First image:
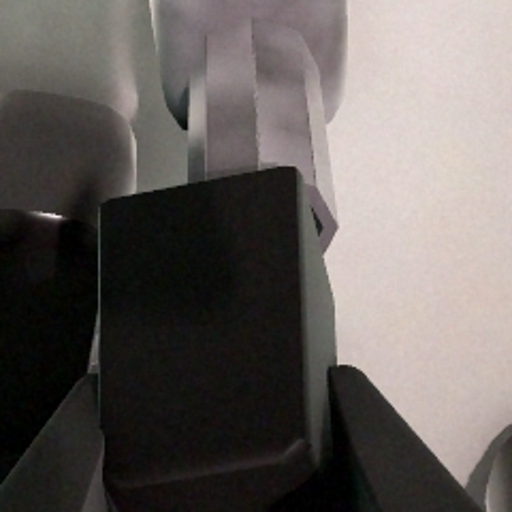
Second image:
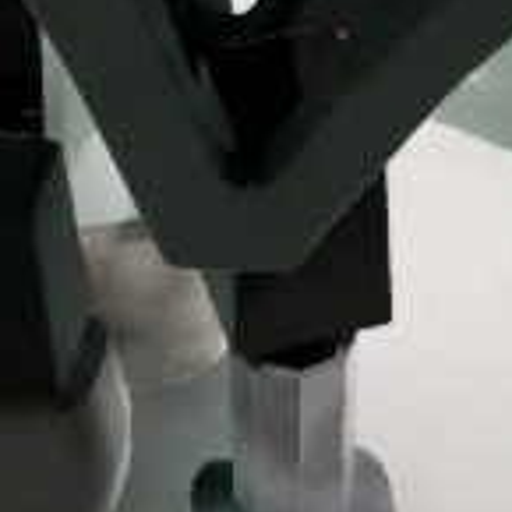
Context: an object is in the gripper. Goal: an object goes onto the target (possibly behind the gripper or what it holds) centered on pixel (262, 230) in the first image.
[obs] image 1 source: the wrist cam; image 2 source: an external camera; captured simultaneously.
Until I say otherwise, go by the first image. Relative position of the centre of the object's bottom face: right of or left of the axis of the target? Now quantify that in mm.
left, 4.2 mm

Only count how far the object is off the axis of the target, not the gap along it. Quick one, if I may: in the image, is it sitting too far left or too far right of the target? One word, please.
left

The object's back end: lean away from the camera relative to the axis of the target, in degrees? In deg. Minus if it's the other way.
0

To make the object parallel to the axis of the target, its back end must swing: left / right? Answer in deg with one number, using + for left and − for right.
0

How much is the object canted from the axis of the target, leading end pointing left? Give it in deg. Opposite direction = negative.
0

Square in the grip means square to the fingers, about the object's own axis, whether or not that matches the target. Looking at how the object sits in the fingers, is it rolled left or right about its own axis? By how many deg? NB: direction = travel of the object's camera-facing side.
left, 12 degrees
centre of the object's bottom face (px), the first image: (220, 258)
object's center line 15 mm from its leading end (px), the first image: (222, 375)
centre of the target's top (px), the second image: (293, 333)
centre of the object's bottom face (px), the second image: (291, 283)
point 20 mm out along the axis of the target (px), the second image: (293, 204)
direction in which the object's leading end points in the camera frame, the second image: [-0.01, 0.77, 0.64]
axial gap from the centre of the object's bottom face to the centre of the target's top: 4.0 mm
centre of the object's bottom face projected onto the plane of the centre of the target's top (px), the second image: (291, 308)
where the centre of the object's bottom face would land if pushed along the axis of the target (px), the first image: (219, 230)
